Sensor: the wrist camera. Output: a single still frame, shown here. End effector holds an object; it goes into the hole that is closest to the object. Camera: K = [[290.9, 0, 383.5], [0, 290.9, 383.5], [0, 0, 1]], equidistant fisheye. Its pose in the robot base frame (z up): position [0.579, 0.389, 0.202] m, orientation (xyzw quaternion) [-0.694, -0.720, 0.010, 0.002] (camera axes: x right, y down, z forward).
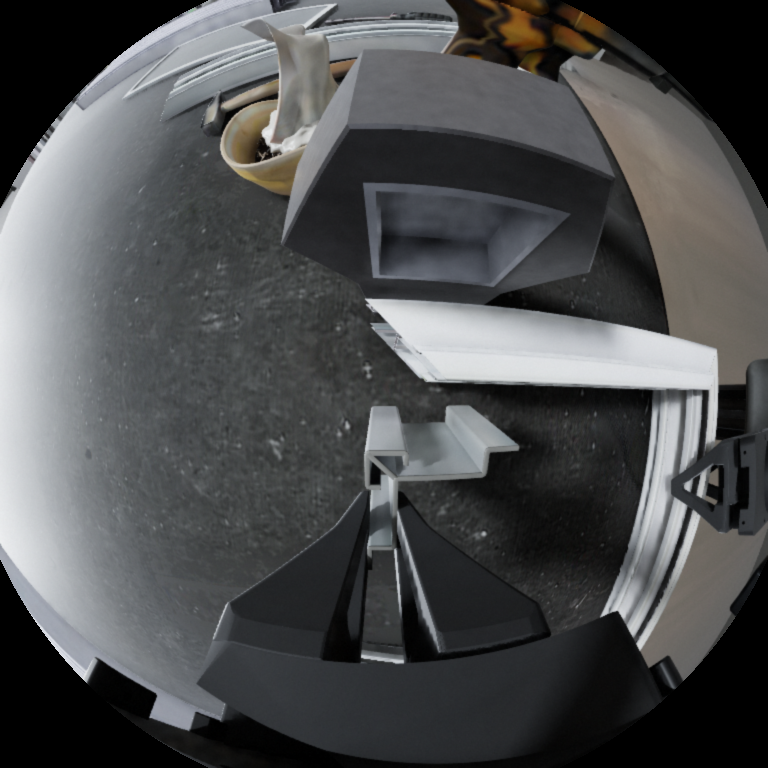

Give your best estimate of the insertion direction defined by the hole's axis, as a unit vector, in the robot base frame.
[-1.00, 0.00, 0.00]
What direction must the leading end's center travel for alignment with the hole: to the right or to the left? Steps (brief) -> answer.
Leading end at [430, 422], hole at [450, 248]
Gap along the axis ≈ 62.9 mm
Pushed straight in, it lands at [433, 267]
Its miss has a component of 17.2 px to the left
Scale that way ≈ 2.59 px/mm
Offset = 17.2 / 2.59 = 6.6 mm
Answer: right
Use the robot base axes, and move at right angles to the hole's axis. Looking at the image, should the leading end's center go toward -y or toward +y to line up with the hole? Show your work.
Move to the right ≈ 6.6 mm, along [0.00, 0.98, 0.18]
Move away from the viewer ≈ -17.6 mm, along [0.00, 0.18, -0.98]
y: 6.6 × 0.98 + -17.6 × 0.18 = 3.3 mm
Answer: +y
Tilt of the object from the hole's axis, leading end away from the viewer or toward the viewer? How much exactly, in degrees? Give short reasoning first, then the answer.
Leading end at [430, 422]
30 mm back along its center line: [427, 490]
If it were straight, that would be at [426, 495]
The difference has a component of 4.3 px away from the viewer
At about 0.82 px/mm, that's 4.3 / 0.82 = 5.2 mm
Its back end leans asin(5.2 / 30) = 10° that way, so its leading end points toward the viewer
Answer: 10 degrees toward
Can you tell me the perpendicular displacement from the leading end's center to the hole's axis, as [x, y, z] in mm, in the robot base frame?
[0.0, 3.3, 18.5]
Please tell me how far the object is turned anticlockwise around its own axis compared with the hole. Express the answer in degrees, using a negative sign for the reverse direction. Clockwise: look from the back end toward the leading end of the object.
-1
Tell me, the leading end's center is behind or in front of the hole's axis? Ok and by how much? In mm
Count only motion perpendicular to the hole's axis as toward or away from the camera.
17.6 mm behind
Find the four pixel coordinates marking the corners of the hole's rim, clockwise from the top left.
[375, 191], [556, 217], [490, 283], [379, 275]
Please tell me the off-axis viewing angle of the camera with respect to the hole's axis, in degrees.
62
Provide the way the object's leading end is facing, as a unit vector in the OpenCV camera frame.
[0.00, -0.99, -0.16]
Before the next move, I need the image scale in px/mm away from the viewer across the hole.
1.3
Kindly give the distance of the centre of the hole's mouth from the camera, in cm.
10.8 cm
